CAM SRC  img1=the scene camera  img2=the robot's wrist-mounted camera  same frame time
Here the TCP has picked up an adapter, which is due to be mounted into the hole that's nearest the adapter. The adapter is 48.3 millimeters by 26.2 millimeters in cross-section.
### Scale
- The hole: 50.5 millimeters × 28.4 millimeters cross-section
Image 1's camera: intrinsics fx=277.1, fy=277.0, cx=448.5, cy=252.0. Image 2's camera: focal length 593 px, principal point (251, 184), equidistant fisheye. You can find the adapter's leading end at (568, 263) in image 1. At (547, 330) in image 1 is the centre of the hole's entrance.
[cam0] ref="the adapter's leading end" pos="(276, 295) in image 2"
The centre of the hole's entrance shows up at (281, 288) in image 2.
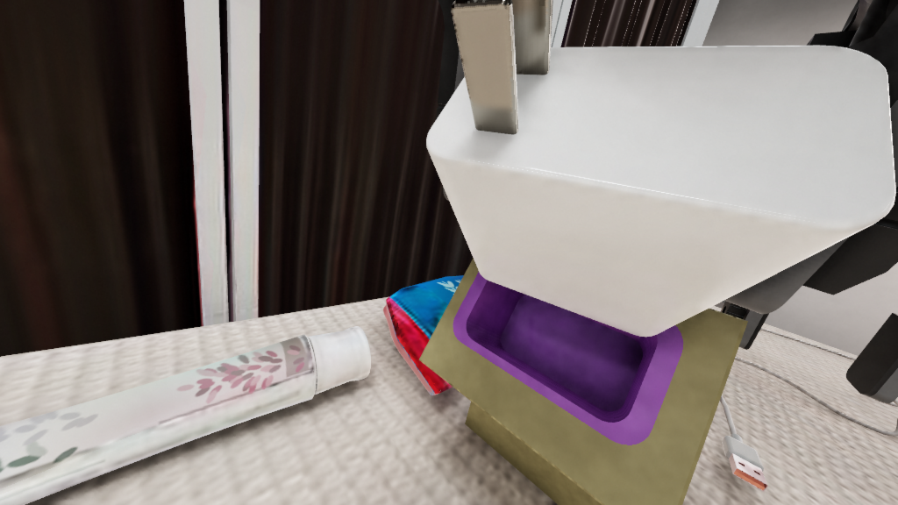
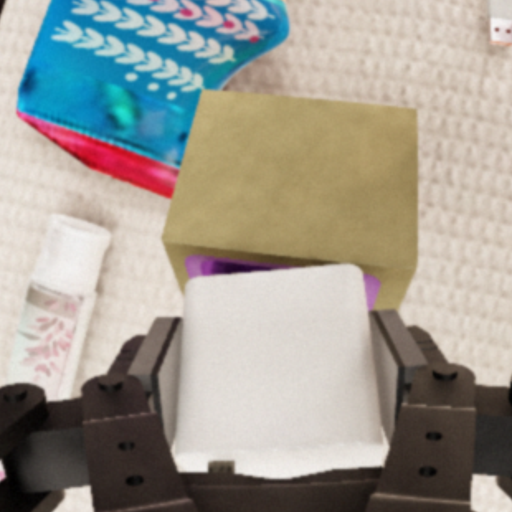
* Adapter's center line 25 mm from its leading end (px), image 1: (582, 212)
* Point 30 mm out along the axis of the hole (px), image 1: (522, 307)
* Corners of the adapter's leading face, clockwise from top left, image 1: (505, 206), (681, 250), (660, 345), (472, 275)
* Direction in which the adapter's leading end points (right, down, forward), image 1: [0.26, 0.45, 0.86]
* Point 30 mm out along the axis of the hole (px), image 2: (267, 378)
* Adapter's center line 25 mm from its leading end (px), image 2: (278, 376)
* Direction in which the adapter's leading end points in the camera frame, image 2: [0.00, -0.74, 0.68]
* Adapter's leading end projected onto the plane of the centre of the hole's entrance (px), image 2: (281, 261)
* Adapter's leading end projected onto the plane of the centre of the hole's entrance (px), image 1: (572, 275)

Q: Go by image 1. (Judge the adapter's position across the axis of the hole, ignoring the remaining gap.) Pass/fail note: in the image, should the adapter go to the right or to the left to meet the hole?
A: To the left

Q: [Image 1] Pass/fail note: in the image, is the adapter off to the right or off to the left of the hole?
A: Off to the right

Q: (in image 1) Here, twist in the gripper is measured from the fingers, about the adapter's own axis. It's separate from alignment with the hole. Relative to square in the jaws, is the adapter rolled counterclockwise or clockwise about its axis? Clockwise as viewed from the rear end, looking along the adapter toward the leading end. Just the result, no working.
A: Counterclockwise

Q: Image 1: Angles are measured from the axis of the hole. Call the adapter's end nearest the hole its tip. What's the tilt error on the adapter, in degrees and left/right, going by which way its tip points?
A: 12° left

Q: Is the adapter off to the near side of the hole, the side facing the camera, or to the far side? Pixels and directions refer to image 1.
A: far

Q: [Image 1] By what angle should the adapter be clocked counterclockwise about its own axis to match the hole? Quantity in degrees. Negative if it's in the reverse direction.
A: -6
